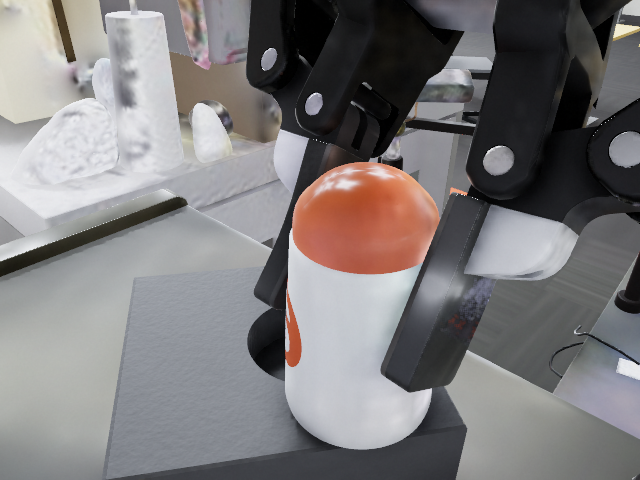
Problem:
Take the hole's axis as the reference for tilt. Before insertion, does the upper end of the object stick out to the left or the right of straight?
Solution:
left
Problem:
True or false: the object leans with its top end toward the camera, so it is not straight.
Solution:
True
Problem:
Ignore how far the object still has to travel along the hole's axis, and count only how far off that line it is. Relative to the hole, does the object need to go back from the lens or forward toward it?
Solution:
Back from the lens, 19.7 mm.
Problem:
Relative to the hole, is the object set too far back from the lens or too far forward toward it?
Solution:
Too far forward toward the lens, 19.7 mm.
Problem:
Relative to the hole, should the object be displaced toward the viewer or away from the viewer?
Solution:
Away from the viewer
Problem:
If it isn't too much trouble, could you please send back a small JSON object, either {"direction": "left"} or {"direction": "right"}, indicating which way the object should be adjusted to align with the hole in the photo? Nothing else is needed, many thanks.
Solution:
{"direction": "left"}
